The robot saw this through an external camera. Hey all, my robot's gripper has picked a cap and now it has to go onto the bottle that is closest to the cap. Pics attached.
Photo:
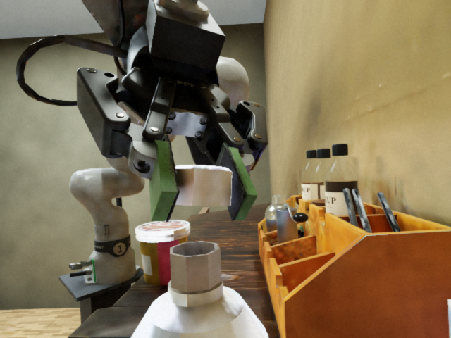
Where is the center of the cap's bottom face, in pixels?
x=201, y=204

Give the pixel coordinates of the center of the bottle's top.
x=194, y=248

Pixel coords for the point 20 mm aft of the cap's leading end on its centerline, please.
x=202, y=168

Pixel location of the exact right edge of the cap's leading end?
x=230, y=205

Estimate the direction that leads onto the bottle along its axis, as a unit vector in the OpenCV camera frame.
[0.05, 1.00, 0.01]

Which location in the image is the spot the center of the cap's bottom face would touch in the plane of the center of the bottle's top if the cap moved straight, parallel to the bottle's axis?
x=202, y=244

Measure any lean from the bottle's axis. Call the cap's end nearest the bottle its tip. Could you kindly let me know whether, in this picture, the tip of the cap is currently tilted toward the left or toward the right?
The tip is tilted toward the left.

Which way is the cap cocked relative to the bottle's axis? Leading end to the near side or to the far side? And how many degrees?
Near side, 5°

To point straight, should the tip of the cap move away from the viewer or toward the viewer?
away

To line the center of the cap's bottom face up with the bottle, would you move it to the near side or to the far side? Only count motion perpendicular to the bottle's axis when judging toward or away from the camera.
Near side
